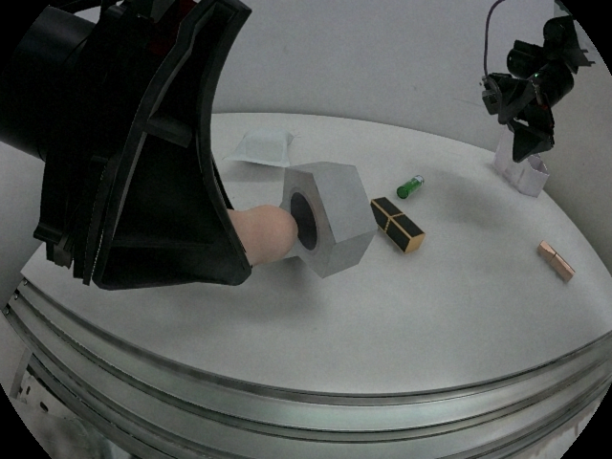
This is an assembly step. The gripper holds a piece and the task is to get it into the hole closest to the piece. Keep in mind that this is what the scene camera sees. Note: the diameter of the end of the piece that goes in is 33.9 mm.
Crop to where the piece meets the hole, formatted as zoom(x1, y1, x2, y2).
zoom(210, 160, 330, 280)
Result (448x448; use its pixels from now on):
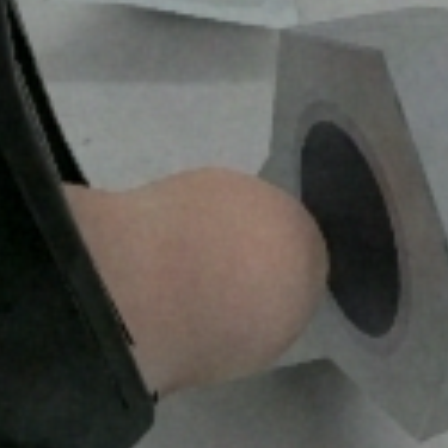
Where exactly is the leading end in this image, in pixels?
(323, 244)
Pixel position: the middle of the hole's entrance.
(345, 230)
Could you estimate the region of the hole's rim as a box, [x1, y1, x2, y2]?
[299, 120, 399, 337]
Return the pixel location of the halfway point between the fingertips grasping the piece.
(135, 307)
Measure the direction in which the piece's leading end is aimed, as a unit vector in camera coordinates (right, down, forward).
[0.90, -0.25, 0.37]
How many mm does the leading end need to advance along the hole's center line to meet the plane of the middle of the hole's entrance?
3.8 mm
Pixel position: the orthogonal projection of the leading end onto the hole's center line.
(324, 236)
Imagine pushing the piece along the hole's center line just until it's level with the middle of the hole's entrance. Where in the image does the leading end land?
(344, 238)
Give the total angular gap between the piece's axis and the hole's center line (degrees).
0.6°
